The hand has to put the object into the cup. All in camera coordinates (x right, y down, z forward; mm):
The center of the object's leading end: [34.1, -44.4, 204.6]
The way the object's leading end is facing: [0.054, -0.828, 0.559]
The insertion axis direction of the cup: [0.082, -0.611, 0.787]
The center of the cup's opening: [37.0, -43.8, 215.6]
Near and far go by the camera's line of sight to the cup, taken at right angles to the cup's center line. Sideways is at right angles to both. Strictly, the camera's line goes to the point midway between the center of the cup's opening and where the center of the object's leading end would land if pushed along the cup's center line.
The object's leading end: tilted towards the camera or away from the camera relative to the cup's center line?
towards
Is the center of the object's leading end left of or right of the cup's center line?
left
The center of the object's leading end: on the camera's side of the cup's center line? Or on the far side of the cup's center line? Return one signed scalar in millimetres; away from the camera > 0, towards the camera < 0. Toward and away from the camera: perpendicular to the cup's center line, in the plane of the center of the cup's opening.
-8
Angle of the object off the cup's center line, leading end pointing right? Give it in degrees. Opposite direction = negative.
2
